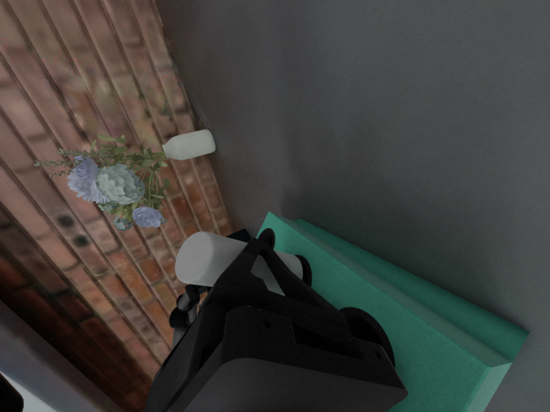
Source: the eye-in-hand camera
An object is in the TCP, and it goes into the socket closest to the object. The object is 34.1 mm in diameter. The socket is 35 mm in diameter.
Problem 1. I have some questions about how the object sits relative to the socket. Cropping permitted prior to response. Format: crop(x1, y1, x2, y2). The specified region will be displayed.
crop(130, 192, 350, 412)
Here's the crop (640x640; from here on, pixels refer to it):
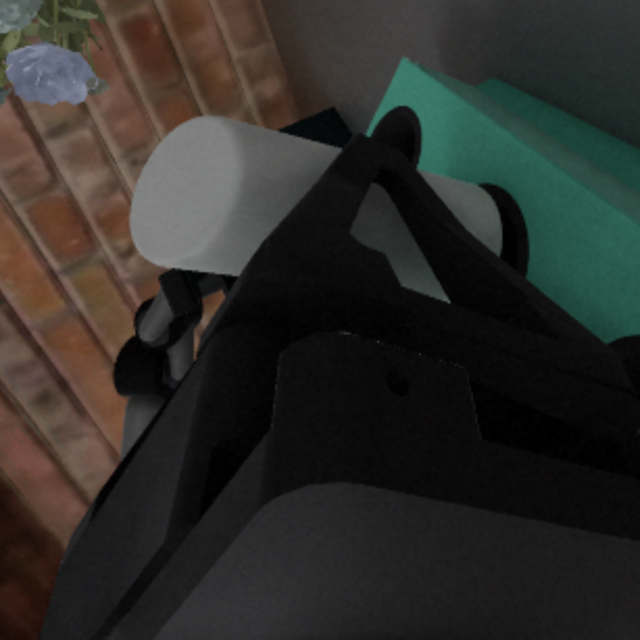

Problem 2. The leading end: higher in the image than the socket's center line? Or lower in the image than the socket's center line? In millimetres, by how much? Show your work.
Leading end at (464, 241), socket at (475, 255)
Gap along the axis ≈ 5.0 mm
Pushed straight in, it lands at (476, 244)
Its miss has a component of 10.5 px up in the image
Scale that way ≈ 3.48 px/mm
Offset = 10.5 / 3.48 = 3.0 mm
Answer: higher, 3.0 mm

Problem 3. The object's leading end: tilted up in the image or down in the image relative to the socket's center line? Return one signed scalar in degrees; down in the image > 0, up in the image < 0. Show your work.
Leading end at (464, 241)
50 mm back along its center line: (315, 212)
If it were straight, that would be at (317, 207)
The difference has a component of 5.3 px down in the image
At about 4.11 px/mm, that's 5.3 / 4.11 = 1.3 mm
Its rear end leans asin(1.3 / 50) = 1° that way, so its leading end points up in the image
Answer: -1

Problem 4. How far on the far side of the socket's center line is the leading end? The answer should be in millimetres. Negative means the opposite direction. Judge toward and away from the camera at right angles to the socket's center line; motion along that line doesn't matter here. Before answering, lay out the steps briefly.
Leading end at (464, 241), socket at (475, 255)
Gap along the axis ≈ 5.0 mm
Pushed straight in, it lands at (476, 244)
Its miss has a component of 0.9 px farther from the camera
Scale that way ≈ 2.21 px/mm
Offset = 0.9 / 2.21 = 0.4 mm
Answer: 0.4
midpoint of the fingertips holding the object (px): (344, 191)
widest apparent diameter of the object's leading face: 120 px
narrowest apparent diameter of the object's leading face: 74 px
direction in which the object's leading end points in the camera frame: [0.80, 0.33, 0.51]
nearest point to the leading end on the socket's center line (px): (463, 252)
